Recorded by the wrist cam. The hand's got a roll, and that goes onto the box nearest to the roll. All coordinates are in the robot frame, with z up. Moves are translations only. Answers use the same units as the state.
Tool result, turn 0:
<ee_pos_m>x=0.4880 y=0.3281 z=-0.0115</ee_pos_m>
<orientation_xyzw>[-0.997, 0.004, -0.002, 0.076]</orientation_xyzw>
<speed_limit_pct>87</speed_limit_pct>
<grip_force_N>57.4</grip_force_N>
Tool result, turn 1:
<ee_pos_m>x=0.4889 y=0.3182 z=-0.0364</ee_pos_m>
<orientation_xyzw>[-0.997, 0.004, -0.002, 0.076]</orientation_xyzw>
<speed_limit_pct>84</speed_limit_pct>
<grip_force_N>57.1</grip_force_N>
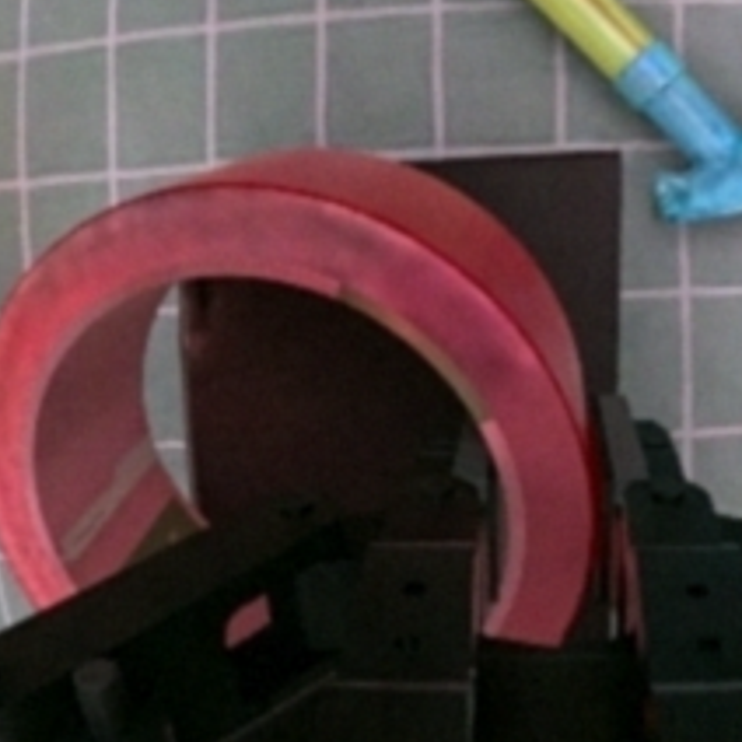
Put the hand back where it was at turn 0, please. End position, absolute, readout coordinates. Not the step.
x=0.4880 y=0.3281 z=-0.0115
